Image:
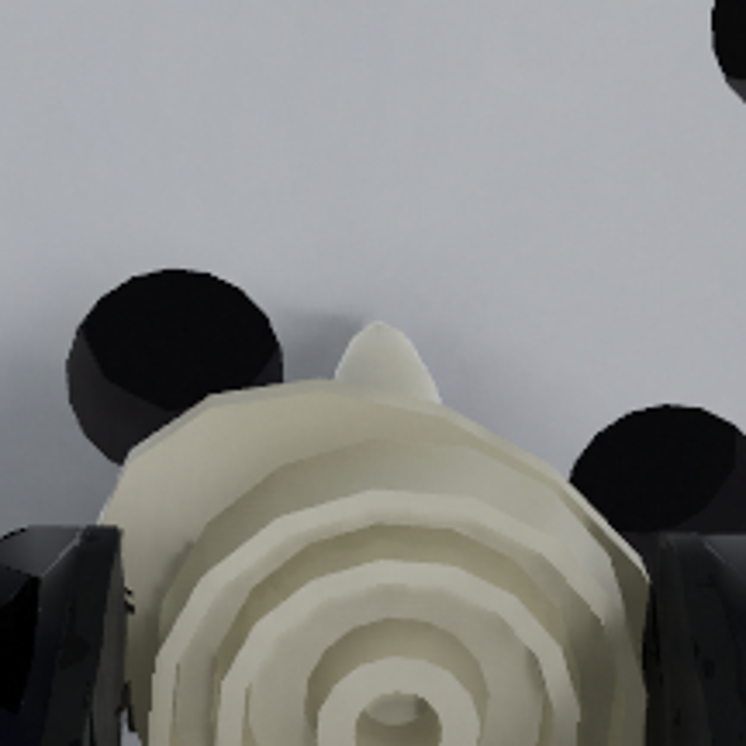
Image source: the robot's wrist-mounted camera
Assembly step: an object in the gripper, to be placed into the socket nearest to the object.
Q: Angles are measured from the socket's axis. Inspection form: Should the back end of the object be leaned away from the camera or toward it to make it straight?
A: The back end should be leaned 5° toward the camera.
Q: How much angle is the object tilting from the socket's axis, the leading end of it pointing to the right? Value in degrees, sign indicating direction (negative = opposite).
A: +1
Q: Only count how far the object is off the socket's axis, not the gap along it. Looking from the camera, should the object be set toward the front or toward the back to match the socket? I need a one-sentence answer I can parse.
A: It should be set toward the back.
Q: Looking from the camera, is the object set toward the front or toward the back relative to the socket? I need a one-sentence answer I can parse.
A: It is set toward the front.
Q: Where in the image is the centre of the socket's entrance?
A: (175,374)
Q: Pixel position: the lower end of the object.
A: (378,319)
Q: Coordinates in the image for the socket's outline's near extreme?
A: (174,267)
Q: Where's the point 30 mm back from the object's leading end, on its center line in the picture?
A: (392,614)
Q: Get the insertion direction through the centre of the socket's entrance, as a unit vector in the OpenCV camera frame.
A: [-0.07, -0.09, 0.99]
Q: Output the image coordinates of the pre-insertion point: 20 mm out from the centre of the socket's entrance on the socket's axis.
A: (159,517)
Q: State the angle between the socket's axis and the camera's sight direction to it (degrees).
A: 16°
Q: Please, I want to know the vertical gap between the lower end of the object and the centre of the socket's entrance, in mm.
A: 2 mm
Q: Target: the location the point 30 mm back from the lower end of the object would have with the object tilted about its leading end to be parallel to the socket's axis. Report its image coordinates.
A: (407,541)
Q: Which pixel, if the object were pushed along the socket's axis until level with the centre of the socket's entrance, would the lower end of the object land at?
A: (376,305)
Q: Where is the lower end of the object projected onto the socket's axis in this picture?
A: (173,389)
